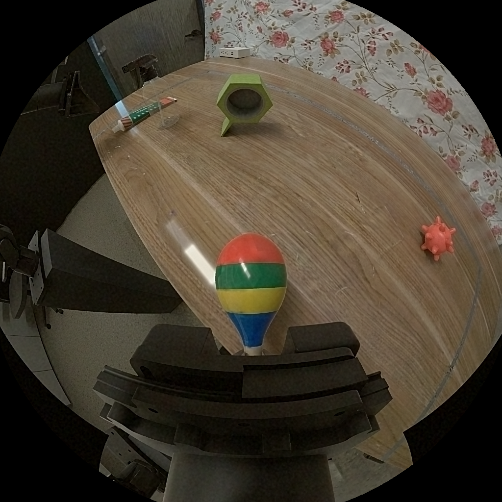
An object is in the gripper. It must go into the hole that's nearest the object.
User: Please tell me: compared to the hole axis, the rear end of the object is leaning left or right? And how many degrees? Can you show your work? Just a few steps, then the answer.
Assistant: Leading end at [249, 233]
50 mm back along its center line: [251, 295]
If it were straight, that would be at [251, 295]
The difference has a component of 0.1 px right
At about 1.28 px/mm, that's 0.1 / 1.28 = 0.1 mm
Its rear end leans asin(0.1 / 50) = 0° that way
Answer: 0°

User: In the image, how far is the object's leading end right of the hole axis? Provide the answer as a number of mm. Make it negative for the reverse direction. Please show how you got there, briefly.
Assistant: Leading end at [249, 233], hole at [244, 103]
Gap along the axis ≈ 228.0 mm
Pushed straight in, it lands at [246, 101]
Its miss has a component of 2.1 px right
Scale that way ≈ 0.64 px/mm
Offset = 2.1 / 0.64 = 3.3 mm
Answer: +3.3

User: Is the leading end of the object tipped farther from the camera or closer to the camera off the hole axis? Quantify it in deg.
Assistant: Closer, 7°

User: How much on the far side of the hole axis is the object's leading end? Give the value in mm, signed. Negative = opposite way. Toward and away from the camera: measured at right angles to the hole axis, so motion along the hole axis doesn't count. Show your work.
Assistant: Leading end at [249, 233], hole at [244, 103]
Gap along the axis ≈ 228.0 mm
Pushed straight in, it lands at [246, 101]
Its miss has a component of 2.4 px closer to the camera
Scale that way ≈ 0.51 px/mm
Offset = 2.4 / 0.51 = 4.7 mm
Answer: -4.7

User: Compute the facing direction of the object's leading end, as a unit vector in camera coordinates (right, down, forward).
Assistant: [-0.03, -0.98, 0.18]
